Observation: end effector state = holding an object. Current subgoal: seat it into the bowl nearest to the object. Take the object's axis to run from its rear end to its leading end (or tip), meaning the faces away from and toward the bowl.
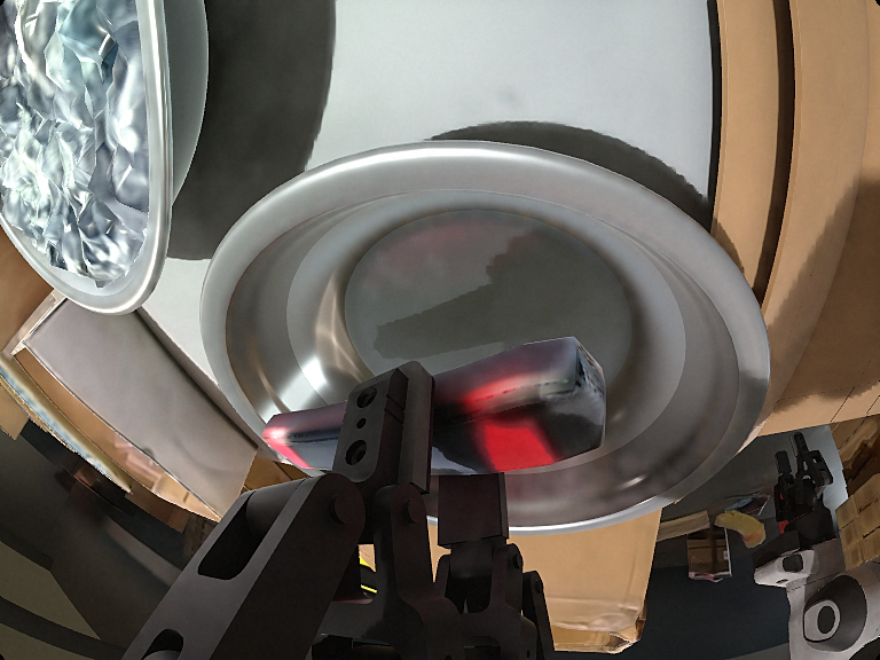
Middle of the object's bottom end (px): [411, 414]
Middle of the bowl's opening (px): [465, 453]
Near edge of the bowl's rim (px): [552, 186]
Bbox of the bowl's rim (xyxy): [211, 174, 753, 533]
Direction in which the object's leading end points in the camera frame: [0.22, -0.68, 0.70]
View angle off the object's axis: 59 degrees
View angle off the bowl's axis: 63 degrees
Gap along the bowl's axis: 7.5 mm
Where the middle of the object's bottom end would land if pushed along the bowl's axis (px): [416, 397]
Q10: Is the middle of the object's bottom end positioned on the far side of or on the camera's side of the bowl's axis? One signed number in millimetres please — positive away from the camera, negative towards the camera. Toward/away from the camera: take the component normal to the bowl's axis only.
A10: -35.6
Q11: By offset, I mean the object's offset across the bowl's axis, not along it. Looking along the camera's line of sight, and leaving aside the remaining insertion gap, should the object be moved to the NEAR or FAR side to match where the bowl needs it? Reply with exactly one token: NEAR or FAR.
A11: FAR
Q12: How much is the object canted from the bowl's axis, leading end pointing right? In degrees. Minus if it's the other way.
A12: 1
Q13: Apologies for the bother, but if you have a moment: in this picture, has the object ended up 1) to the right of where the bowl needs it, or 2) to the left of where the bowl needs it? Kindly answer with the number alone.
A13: 2
